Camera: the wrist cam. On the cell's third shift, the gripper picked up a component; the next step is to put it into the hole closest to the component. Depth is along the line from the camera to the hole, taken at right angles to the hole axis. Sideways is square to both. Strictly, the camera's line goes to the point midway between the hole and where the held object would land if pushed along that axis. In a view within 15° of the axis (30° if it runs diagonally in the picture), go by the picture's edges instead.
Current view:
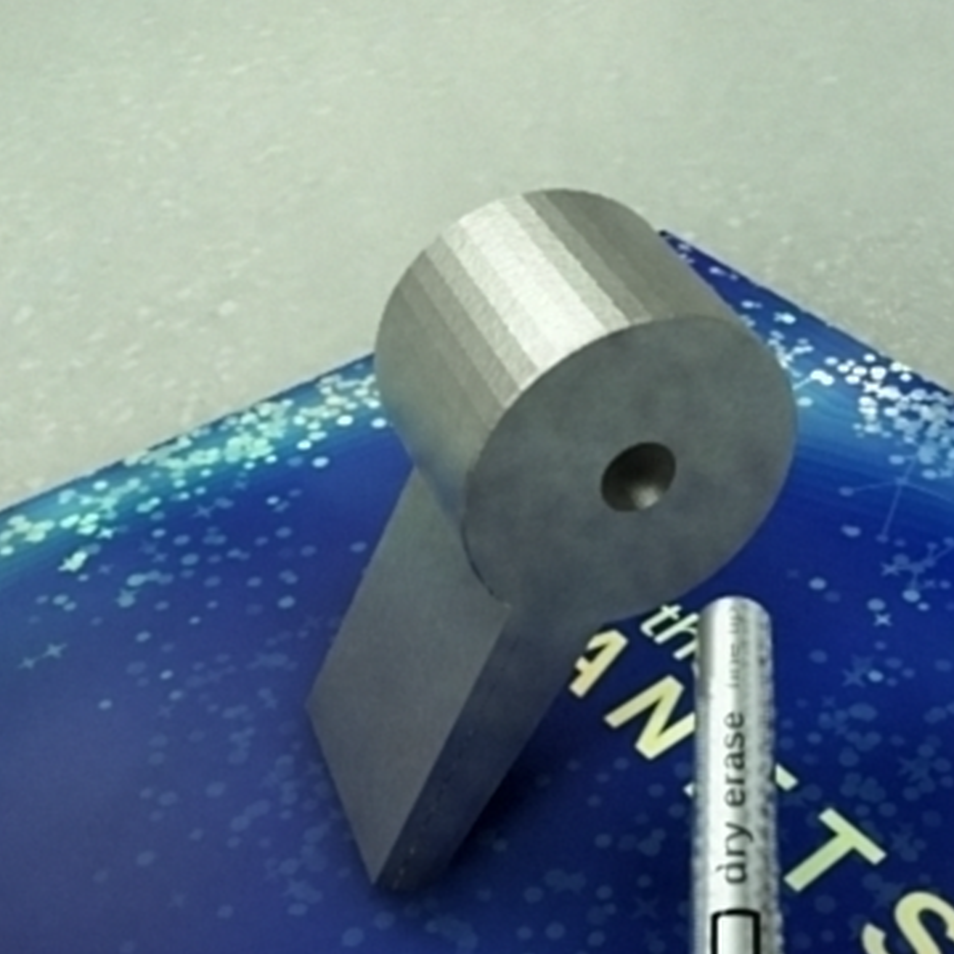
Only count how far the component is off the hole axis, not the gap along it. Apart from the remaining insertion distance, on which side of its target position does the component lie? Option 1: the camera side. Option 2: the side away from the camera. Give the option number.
2
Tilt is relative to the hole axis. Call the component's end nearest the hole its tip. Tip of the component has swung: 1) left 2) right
2
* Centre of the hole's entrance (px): (638, 477)
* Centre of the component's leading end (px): (733, 621)
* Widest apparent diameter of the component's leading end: 75 px
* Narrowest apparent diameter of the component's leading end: 55 px
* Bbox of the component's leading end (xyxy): [695, 593, 770, 649]
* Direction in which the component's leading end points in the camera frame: [-0.02, -0.50, 0.87]
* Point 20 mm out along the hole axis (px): (700, 560)
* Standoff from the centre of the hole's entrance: 27 mm
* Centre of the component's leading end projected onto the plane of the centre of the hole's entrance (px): (646, 503)
